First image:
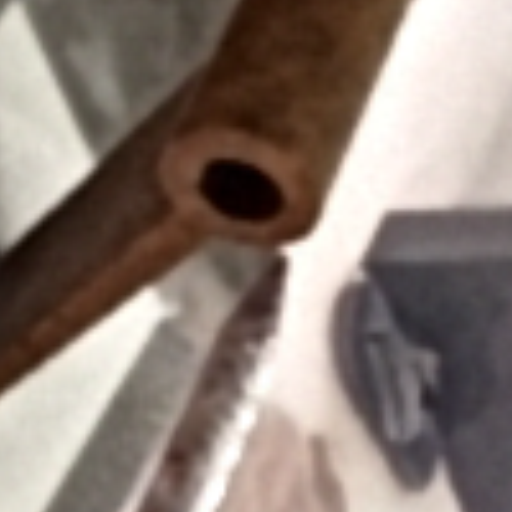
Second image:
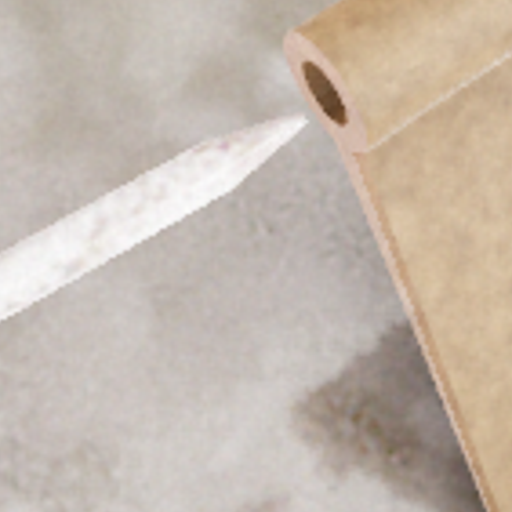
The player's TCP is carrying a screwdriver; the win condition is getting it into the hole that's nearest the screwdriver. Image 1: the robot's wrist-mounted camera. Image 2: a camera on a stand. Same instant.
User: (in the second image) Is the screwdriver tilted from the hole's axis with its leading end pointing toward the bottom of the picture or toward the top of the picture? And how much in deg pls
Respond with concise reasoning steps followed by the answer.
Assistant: Leading end at (303, 117)
20 mm back along its center line: (99, 230)
If it were straight, that would be at (106, 244)
The difference has a component of 16.3 px toward the top of the picture
At about 11.9 px/mm, that's 16.3 / 11.9 = 1.4 mm
Its tail end leans asin(1.4 / 20) = 4° that way, so its leading end points toward the bottom of the picture
Answer: Down, 4 degrees
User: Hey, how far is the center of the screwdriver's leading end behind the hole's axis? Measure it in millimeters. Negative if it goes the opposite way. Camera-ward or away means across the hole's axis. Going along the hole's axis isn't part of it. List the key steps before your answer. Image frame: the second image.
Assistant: The second image: leading end at (303, 117), hole at (324, 93)
The first image: leading end at (284, 257), hole at (239, 191)
Let g be the gap along the axis, d the offset away from the second image's camera, and s the offset downward in the second image
s ≈ 0.9 mm
In the second image it looks 2.7 mm out along the axis: 0.96 g + 0.29 d = 2.7
In the first image it looks 5.2 mm across the axis (right is positive): -0.97 d + 0.26 s = 5.2
Solving: g = 4.4 mm, d = -5.1 mm
Answer: -5.1
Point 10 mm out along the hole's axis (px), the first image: (196, 286)
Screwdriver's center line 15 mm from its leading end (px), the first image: (220, 400)
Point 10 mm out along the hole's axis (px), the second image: (235, 150)
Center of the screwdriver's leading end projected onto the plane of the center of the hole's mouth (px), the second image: (343, 91)
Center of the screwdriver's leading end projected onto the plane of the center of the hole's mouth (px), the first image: (302, 215)
